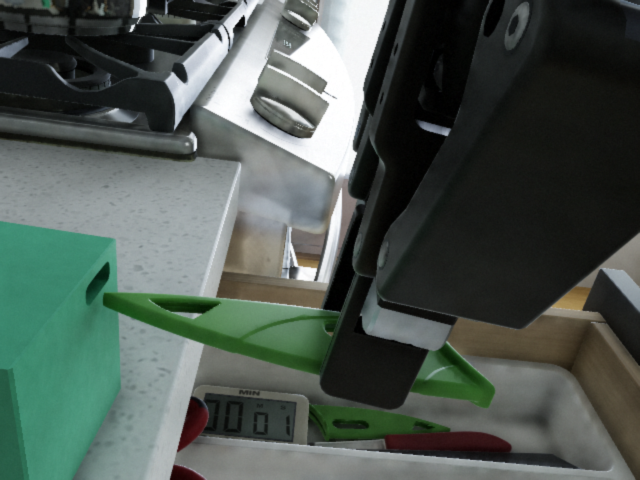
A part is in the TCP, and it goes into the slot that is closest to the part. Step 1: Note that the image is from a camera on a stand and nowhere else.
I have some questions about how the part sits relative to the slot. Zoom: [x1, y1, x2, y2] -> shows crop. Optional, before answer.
[10, 160, 260, 410]
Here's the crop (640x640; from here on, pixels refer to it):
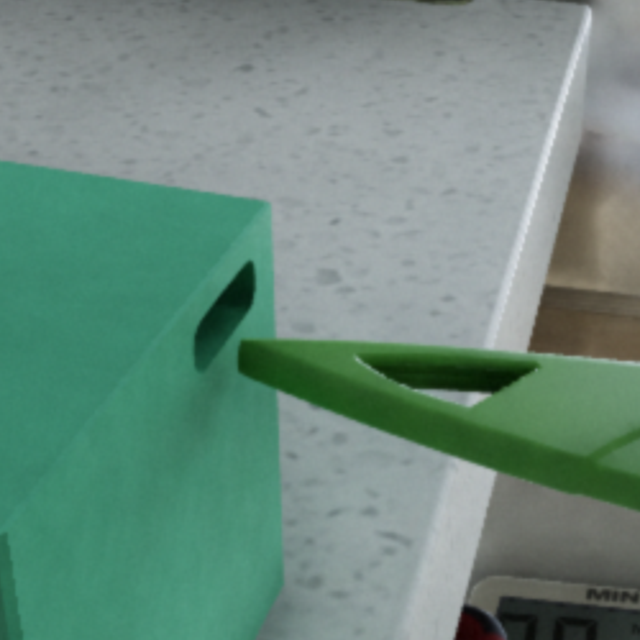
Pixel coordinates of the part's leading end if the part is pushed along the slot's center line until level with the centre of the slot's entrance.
[228, 353]
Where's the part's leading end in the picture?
[240, 355]
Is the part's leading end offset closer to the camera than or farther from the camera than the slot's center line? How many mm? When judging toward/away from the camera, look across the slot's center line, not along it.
3 mm farther
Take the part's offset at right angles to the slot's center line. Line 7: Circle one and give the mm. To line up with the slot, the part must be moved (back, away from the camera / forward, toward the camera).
Forward, toward the camera, 3 mm
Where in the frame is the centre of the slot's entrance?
[225, 315]
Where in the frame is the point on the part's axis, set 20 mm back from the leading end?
[428, 393]
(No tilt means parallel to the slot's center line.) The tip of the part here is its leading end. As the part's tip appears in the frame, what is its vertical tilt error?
Tip tilted up
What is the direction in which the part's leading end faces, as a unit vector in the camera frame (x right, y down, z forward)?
[-0.98, -0.20, -0.03]
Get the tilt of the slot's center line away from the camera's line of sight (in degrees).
70
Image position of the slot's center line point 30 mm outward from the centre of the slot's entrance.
[513, 359]
